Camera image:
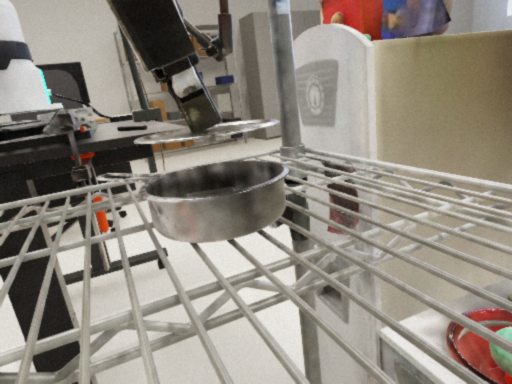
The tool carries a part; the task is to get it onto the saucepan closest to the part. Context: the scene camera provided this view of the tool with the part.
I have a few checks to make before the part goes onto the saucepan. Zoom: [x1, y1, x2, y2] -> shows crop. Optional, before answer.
[20, 0, 320, 300]
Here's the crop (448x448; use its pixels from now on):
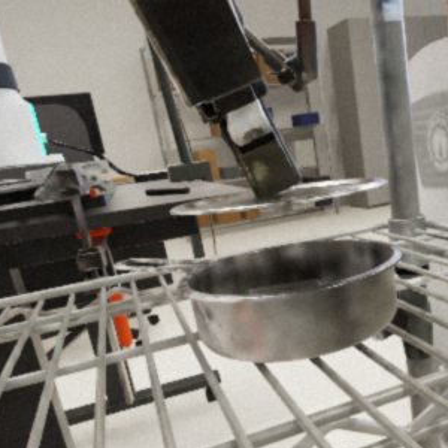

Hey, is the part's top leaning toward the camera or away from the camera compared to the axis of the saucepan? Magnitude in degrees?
away, 1°

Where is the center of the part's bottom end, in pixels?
(281, 198)

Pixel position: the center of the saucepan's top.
(291, 262)

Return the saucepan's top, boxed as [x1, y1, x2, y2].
[178, 237, 402, 298]

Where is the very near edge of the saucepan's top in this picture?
(296, 292)

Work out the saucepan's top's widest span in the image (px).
227 px

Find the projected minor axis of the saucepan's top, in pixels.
50 px

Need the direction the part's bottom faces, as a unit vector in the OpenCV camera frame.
[0.13, 0.96, 0.26]

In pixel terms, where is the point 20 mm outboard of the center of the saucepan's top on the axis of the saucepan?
(284, 218)

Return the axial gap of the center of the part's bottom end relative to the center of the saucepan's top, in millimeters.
27.0 mm

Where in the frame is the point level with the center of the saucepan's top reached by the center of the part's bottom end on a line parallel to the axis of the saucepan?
(290, 254)
